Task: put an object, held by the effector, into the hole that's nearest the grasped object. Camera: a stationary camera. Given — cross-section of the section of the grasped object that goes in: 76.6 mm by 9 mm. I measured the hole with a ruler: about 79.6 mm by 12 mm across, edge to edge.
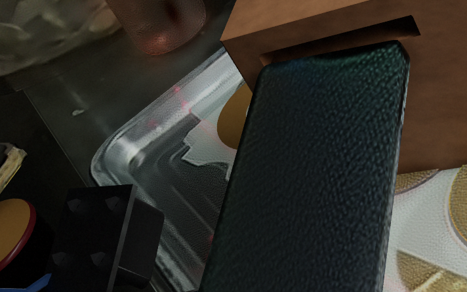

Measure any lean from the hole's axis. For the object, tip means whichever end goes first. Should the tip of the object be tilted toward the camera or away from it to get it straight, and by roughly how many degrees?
Away from the camera, 15°

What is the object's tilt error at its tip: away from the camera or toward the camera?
The tip is off by 15° toward the camera.

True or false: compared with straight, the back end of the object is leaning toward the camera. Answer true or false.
false

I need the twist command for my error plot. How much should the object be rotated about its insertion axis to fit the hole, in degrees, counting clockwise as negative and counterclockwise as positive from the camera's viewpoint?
-3°
